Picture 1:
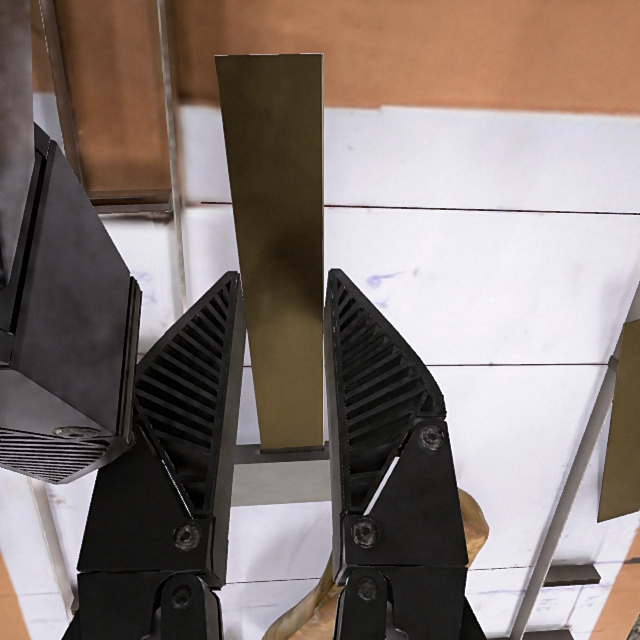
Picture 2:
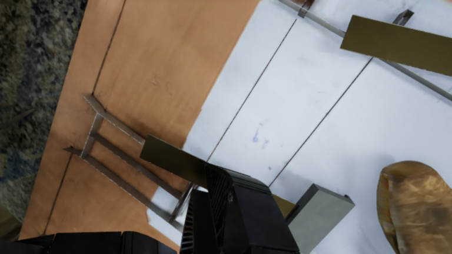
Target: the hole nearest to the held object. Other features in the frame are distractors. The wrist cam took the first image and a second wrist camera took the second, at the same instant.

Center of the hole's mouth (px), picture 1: x=292, y=450
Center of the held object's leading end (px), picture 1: x=292, y=446
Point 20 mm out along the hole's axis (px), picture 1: x=293, y=425
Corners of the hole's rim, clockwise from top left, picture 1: x=259, y=449, x=324, y=446, x=324, y=450, x=259, y=454
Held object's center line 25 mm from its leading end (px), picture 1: x=290, y=399
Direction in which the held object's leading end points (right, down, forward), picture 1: [0.01, 0.80, 0.60]
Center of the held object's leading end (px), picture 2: x=288, y=213
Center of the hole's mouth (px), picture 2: x=290, y=215
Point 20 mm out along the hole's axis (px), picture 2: x=271, y=208
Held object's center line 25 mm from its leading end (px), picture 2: x=262, y=201
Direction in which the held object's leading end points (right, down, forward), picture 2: [0.89, 0.44, 0.06]
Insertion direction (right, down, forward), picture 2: [0.86, 0.40, 0.30]
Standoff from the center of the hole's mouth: 3 mm
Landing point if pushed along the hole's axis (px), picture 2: x=290, y=214
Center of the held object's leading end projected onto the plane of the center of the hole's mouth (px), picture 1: x=292, y=449
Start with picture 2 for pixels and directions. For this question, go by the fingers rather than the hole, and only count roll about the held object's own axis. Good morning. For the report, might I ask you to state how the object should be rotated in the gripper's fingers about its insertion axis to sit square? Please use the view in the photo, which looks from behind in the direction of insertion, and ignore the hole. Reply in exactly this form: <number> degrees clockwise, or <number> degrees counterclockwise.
2 degrees clockwise
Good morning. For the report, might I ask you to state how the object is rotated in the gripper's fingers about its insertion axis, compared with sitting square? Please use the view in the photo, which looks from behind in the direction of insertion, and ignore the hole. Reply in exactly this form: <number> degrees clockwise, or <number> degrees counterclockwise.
2 degrees counterclockwise
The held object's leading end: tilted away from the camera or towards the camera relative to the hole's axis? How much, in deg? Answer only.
12° towards
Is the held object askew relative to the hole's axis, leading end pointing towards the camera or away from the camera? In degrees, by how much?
12° towards
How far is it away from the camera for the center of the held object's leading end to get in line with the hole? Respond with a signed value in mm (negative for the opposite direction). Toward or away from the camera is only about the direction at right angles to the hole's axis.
0
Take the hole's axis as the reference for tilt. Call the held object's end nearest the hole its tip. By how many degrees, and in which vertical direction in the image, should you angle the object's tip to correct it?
6° up
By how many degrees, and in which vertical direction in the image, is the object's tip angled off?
6° down
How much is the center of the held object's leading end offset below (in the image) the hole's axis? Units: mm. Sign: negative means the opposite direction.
0
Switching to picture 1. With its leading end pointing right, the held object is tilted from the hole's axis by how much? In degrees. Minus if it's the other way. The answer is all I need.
4
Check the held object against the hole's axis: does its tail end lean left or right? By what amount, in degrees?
4° left
